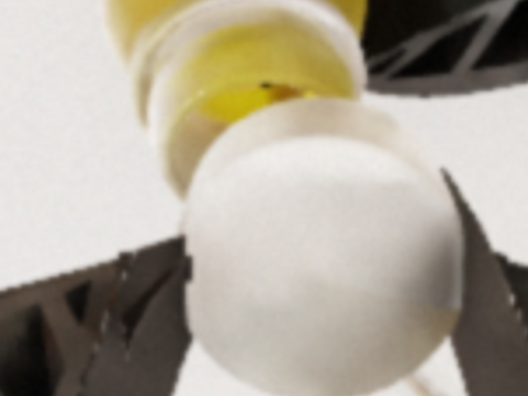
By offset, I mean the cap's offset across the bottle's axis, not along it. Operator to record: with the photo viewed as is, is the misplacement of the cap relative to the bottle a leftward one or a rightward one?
Rightward
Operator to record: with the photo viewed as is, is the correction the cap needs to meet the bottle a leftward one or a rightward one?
Leftward
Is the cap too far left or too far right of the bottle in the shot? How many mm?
Right, 4.7 mm
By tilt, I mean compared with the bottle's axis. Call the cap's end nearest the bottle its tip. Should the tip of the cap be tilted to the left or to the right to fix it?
The tip should be tilted to the left.
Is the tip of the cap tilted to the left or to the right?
The tip is tilted to the right.
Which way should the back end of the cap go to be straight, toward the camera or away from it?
Away from the camera, by 25.6°.
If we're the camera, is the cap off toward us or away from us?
away from us
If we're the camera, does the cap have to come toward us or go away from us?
toward us
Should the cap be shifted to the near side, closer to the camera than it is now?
Yes
